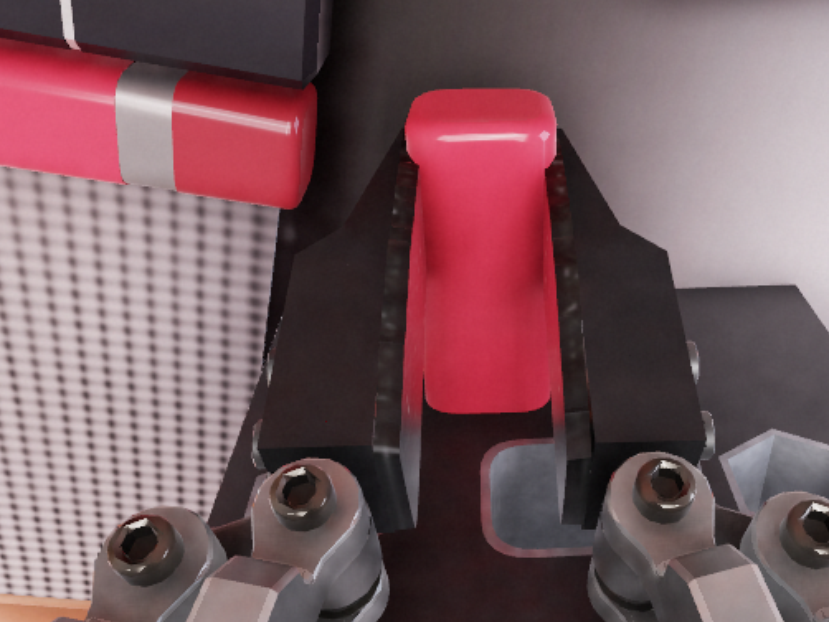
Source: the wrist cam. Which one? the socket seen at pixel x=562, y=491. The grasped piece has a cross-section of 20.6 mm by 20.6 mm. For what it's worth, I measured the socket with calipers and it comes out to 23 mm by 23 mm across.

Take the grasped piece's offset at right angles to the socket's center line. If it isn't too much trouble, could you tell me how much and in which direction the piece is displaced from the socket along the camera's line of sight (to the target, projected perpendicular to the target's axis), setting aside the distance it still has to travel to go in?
16.1 mm away from the camera
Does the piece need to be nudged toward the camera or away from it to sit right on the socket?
Toward it
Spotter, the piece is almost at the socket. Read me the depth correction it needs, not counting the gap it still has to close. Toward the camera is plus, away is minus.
+16.1 mm
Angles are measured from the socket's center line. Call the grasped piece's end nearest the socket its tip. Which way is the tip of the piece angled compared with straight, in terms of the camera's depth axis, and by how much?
Toward the camera, 2°
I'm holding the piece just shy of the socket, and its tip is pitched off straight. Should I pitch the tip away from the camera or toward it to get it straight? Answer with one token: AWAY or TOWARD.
AWAY
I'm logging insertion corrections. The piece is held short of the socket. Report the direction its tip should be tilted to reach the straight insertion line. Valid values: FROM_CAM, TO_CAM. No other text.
FROM_CAM
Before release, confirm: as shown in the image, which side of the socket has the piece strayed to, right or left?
Left
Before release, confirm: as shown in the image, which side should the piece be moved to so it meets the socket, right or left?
Right
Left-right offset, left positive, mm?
12.1 mm
